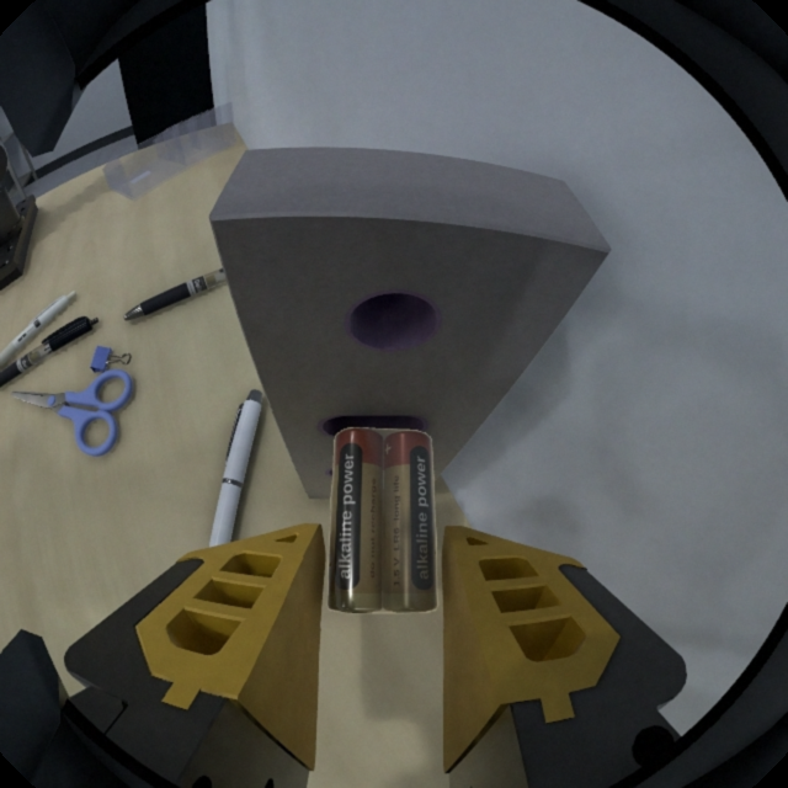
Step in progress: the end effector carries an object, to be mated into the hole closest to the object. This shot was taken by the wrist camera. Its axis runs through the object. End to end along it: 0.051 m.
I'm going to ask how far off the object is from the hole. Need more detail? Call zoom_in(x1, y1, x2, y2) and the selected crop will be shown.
zoom_in(230, 330, 600, 700)
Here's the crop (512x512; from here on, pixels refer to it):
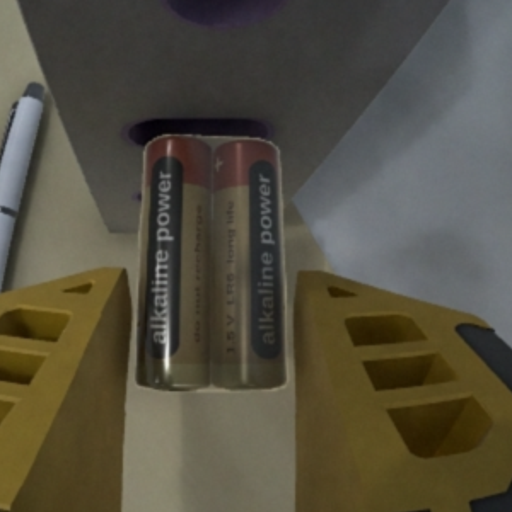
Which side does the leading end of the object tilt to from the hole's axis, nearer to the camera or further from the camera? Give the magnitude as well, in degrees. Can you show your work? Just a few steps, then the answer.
If it were straight, the object would be seen about 68° from end-on
It's seen about 67° from end-on
Its tail end leans 68 - 67 = 1° nearer to the camera, so its leading end points further from the camera
So: 1° further
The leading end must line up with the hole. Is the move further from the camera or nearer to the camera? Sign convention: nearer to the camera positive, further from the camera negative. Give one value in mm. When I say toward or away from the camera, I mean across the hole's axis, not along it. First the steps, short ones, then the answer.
Leading end at [213, 143], hole at [198, 134]
Gap along the axis ≈ 3.8 mm
Pushed straight in, it lands at [212, 127]
Its miss has a component of 6.4 px nearer to the camera
Scale that way ≈ 1.82 px/mm
Offset = 6.4 / 1.82 = 3.5 mm
So: -3.5
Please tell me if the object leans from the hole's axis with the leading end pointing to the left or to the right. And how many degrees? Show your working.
Leading end at [213, 143]
50 mm back along its center line: [212, 387]
If it were straight, that would be at [228, 387]
The difference has a component of 15.7 px to the left
At about 5.4 px/mm, that's 15.7 / 5.4 = 2.9 mm
Its tail end leans asin(2.9 / 50) = 3° that way, so its leading end points to the right
So: 3° right
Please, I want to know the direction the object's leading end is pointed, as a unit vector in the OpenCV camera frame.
[0.00, -0.87, 0.49]
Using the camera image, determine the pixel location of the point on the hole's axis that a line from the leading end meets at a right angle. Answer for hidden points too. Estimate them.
[199, 150]
